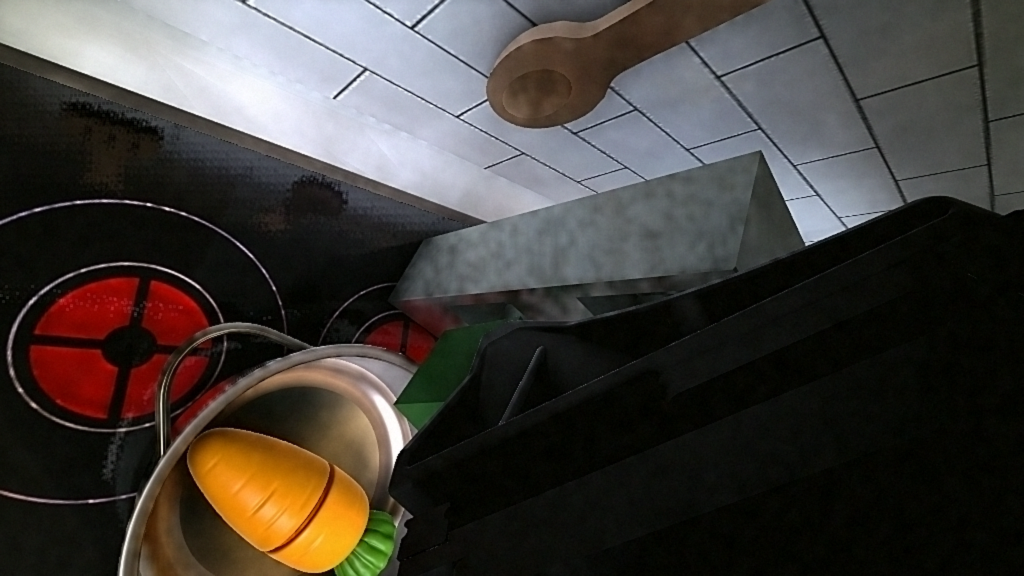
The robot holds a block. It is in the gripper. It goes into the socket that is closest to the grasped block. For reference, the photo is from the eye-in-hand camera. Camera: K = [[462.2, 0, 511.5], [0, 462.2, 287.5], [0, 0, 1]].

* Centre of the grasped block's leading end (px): [498, 348]
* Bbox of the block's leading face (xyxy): [444, 315, 556, 375]
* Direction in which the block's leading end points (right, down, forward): [0.38, -0.63, 0.67]
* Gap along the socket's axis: 17 mm
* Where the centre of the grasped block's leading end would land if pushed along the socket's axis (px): [516, 310]

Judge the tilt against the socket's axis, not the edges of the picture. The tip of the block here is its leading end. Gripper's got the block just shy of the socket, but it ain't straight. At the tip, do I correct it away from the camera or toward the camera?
Toward

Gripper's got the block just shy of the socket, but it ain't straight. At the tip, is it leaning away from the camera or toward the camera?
Away

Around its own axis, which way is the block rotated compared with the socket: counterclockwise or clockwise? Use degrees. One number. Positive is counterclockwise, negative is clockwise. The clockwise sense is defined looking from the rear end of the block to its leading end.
-2

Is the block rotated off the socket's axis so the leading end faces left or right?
Right

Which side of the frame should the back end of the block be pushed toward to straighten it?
Right

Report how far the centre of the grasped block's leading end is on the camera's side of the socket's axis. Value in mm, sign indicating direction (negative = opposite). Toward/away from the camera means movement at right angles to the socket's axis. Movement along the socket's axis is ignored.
22
